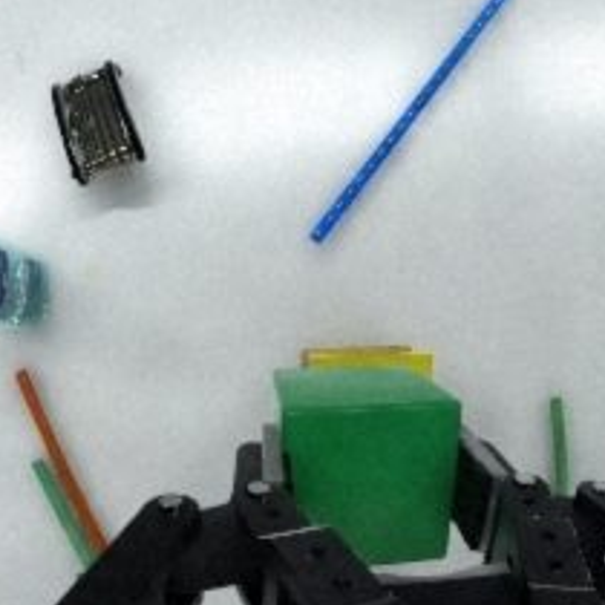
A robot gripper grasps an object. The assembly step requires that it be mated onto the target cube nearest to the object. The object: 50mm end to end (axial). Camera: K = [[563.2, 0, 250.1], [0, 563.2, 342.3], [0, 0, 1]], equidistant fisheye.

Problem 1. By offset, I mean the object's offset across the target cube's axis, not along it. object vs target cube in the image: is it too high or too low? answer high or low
low
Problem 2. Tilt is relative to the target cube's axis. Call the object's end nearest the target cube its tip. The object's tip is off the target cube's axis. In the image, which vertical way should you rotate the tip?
Down
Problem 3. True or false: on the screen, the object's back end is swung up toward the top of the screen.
False
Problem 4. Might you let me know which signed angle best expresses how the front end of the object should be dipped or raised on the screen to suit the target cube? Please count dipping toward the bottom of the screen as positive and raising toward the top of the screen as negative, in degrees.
+10.5°
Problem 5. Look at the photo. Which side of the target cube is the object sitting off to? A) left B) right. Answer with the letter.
A
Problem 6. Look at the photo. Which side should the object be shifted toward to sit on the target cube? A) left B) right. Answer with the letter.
B
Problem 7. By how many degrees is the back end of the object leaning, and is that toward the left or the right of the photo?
4.6°, toward the right.
